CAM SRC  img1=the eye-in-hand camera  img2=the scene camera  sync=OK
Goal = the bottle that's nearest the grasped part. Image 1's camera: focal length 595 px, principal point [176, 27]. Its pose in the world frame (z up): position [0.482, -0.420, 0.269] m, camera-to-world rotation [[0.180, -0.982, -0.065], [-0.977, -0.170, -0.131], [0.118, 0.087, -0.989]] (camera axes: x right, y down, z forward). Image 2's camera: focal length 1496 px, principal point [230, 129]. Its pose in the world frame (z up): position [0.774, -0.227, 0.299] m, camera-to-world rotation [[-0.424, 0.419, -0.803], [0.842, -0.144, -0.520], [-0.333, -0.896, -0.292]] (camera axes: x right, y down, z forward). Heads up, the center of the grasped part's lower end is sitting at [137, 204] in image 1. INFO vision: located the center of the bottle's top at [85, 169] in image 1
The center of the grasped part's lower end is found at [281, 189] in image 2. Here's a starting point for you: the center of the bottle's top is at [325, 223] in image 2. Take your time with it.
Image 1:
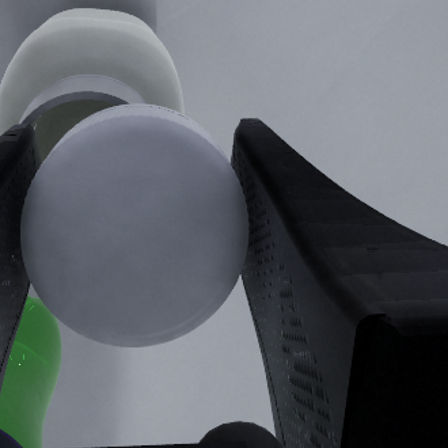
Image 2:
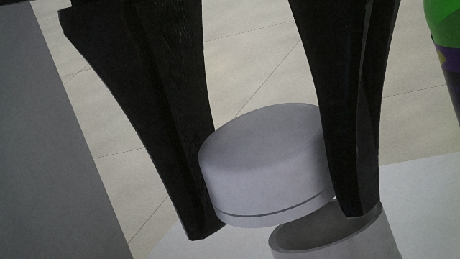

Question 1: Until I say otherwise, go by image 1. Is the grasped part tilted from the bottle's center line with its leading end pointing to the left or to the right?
right
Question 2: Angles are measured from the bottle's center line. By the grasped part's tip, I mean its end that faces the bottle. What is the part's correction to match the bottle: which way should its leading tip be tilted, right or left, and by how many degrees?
Left, 4 degrees
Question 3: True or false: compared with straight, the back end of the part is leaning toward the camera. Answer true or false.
true
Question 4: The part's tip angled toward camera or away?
away
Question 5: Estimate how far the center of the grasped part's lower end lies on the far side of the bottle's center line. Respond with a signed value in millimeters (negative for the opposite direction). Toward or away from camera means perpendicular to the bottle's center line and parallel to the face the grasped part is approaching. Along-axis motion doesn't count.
+3.7
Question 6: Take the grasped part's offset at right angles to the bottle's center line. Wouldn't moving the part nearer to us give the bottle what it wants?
Yes
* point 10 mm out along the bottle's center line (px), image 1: [84, 186]
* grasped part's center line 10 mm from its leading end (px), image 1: [136, 219]
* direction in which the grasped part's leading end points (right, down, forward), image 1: [-0.05, 0.03, 1.00]
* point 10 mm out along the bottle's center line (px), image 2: [313, 191]
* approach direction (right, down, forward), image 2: [0.33, 0.90, 0.29]
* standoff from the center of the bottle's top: 11.4 mm
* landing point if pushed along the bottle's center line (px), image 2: [294, 225]
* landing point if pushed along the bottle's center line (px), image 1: [134, 183]
